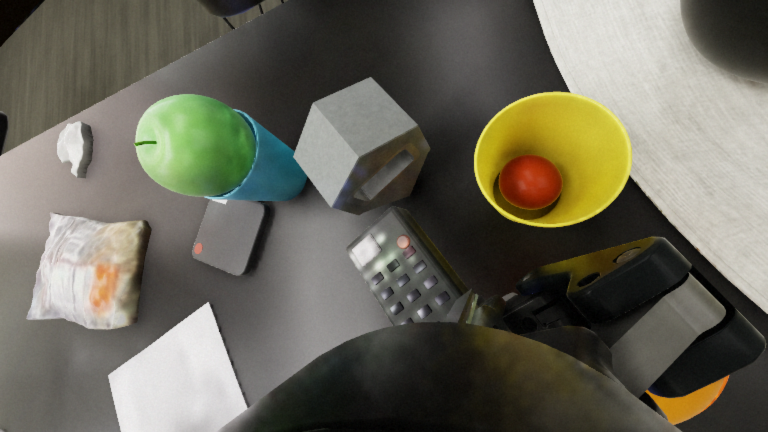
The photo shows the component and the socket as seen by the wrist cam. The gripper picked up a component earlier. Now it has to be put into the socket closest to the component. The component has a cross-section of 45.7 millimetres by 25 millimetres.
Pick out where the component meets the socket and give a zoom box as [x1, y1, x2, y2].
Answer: [220, 140, 470, 390]
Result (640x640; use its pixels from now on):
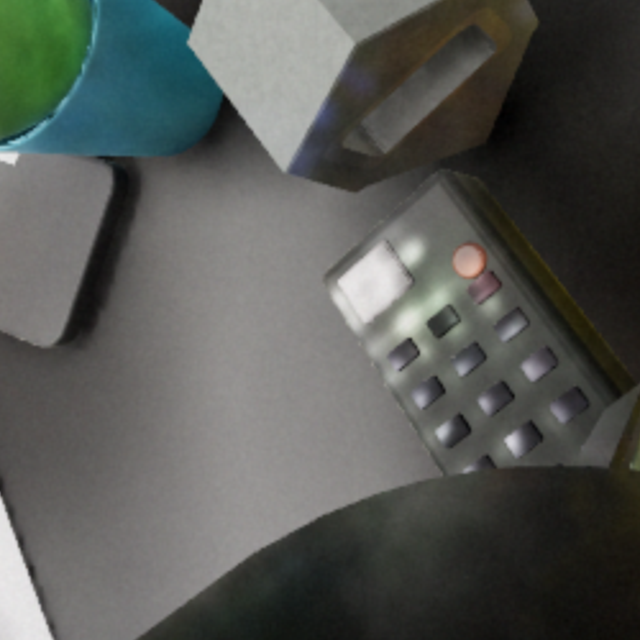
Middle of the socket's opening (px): (421, 94)
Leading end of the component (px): (398, 224)
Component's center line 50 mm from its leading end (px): (510, 386)
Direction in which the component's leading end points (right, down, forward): [-0.54, -0.74, 0.40]
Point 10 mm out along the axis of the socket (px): (443, 120)
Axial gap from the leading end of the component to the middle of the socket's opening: 25.3 mm
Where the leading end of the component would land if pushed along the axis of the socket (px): (343, 154)
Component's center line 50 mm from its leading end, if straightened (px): (520, 380)
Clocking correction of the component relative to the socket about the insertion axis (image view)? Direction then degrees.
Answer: CW 5 deg
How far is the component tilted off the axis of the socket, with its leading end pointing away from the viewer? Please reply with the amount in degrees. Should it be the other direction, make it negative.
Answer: 6
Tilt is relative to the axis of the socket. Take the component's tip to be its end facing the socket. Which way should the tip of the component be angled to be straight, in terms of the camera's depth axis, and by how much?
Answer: Toward the camera, 6°
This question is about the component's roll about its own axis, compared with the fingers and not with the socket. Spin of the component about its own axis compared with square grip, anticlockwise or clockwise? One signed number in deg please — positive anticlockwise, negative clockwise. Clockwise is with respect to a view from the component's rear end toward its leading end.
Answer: 10
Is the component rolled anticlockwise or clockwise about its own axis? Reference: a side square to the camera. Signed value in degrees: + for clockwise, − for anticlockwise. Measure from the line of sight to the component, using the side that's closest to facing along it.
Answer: -19
